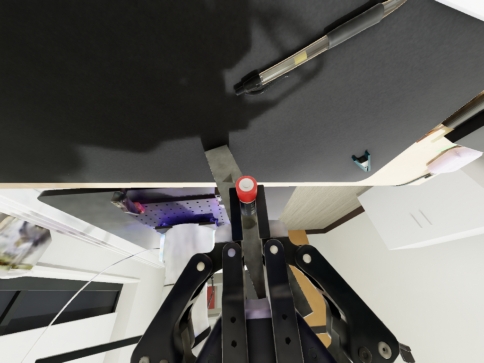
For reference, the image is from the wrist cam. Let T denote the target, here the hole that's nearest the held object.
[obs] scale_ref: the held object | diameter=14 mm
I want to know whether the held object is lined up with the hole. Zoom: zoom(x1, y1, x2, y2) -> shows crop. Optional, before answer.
zoom(190, 160, 290, 260)
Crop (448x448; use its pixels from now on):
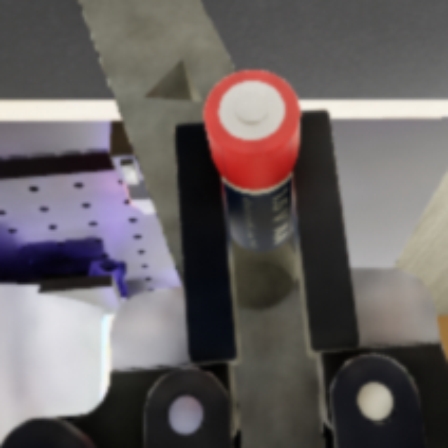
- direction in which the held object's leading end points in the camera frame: [0.06, 0.48, 0.87]
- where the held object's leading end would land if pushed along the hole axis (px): (263, 244)
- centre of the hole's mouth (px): (256, 267)
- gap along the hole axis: 13 mm

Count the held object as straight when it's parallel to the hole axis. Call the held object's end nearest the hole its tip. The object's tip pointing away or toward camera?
away
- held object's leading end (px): (261, 220)

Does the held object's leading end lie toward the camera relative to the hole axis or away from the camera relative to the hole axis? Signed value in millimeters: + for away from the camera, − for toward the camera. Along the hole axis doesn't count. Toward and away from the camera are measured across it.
+5

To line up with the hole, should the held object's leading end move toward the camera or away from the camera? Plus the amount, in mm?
toward, 5 mm
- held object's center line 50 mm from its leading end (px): (251, 108)
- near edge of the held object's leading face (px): (265, 253)
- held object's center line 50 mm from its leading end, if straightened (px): (245, 77)
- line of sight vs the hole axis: 21°
